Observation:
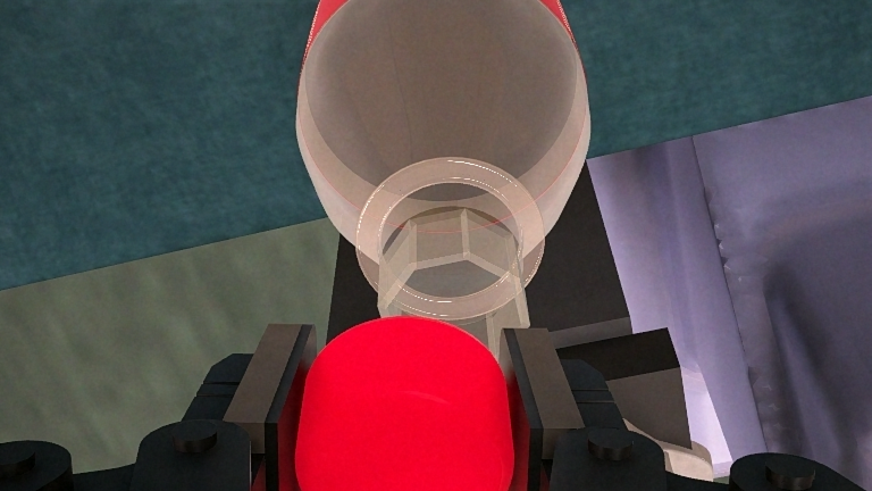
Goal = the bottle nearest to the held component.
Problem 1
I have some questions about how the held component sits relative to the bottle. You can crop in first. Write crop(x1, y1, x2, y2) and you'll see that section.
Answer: crop(190, 71, 610, 491)
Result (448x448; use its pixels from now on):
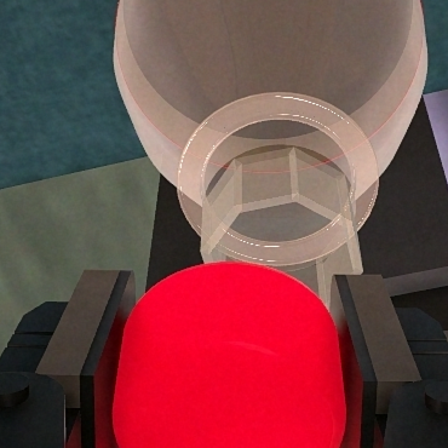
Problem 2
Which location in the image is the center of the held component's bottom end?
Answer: (230, 341)
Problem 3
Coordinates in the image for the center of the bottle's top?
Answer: (282, 261)
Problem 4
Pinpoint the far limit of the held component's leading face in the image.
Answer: (232, 419)
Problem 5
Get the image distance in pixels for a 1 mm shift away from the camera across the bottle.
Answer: 5.5
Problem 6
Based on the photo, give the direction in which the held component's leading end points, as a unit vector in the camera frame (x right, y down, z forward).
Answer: [-0.01, -0.55, 0.84]
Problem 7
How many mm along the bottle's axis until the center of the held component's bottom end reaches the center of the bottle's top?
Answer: 14.6 mm
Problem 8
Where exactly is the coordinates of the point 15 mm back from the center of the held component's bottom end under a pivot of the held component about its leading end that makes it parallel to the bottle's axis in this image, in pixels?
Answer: (228, 420)
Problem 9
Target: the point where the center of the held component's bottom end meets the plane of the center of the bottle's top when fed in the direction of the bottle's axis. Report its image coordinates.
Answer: (232, 277)
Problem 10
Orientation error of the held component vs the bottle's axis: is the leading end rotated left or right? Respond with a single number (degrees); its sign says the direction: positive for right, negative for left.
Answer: 0
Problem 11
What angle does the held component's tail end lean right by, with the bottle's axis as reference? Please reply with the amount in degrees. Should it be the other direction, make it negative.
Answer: 0
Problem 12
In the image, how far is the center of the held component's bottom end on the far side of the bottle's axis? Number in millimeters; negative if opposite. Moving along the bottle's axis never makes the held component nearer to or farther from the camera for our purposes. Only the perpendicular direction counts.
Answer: +2.8
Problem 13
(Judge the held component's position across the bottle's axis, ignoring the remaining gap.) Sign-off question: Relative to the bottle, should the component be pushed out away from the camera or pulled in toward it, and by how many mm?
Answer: In toward the camera, 2.8 mm
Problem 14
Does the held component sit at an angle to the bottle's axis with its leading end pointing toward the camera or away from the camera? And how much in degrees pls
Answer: toward, 1°
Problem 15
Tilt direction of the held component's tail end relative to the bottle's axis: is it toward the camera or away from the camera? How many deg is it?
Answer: away, 1°
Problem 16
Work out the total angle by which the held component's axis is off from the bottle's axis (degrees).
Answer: 1°
